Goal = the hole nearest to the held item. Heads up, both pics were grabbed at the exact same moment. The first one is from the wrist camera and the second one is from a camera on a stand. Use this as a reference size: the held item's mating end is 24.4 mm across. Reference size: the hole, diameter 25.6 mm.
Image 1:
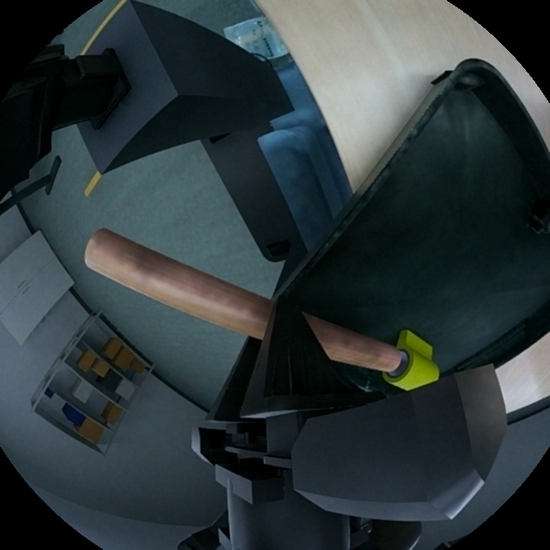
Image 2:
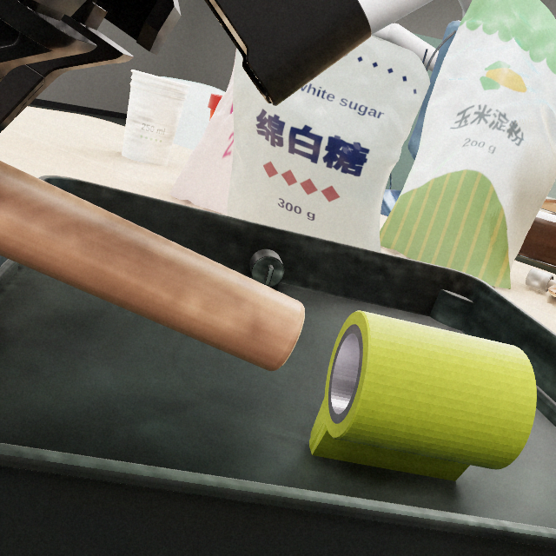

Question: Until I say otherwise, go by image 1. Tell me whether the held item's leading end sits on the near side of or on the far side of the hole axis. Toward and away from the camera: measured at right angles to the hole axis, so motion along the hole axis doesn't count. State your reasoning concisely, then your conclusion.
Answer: Image 1: leading end at (391, 359), hole at (397, 363)
Image 2: leading end at (289, 338), hole at (344, 373)
Let g be the gap along the axis, d the offset away from image 1's camera, and s the offset downward in image 1
s ≈ -1.1 mm
In image 1 it looks 6.9 mm out along the axis: 0.69 g + 0.73 d = 6.9
In image 2 it looks 19.1 mm out along the axis: 0.96 g - 0.12 d - 0.27 s = 19.1
Solving: g = 18.6 mm, d = -8.1 mm
So: near side
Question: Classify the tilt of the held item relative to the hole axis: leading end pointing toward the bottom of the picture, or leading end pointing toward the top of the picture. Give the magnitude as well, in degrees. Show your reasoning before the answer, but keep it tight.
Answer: Leading end at (391, 359)
50 mm back along its center line: (355, 348)
If it were straight, that would be at (353, 338)
The difference has a component of 8.3 px toward the bottom of the picture
At about 1.27 px/mm, that's 8.3 / 1.27 = 6.5 mm
Its back end leans asin(6.5 / 50) = 7° that way, so its leading end points toward the top of the picture
So: up, 7°
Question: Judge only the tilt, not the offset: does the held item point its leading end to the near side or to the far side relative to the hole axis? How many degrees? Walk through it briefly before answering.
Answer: Leading end at (391, 359)
50 mm back along its center line: (355, 348)
If it were straight, that would be at (353, 338)
The difference has a component of 5.6 px to the near side
At about 0.69 px/mm, that's 5.6 / 0.69 = 8.1 mm
Its back end leans asin(8.1 / 50) = 9° that way, so its leading end points to the far side
So: far side, 9°
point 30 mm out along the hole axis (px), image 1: (378, 353)
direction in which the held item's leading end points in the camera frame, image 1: [0.87, 0.38, 0.31]
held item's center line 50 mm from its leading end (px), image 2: (144, 273)
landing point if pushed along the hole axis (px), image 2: (345, 350)
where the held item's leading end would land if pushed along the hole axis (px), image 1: (402, 365)
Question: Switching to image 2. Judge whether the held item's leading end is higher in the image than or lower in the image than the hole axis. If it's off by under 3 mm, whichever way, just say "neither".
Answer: higher
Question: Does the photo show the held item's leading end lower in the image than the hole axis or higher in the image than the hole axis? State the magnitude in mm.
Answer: higher, 7.1 mm
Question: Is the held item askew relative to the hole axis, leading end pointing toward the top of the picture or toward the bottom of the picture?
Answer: down
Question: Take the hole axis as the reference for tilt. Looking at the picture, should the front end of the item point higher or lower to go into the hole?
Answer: higher
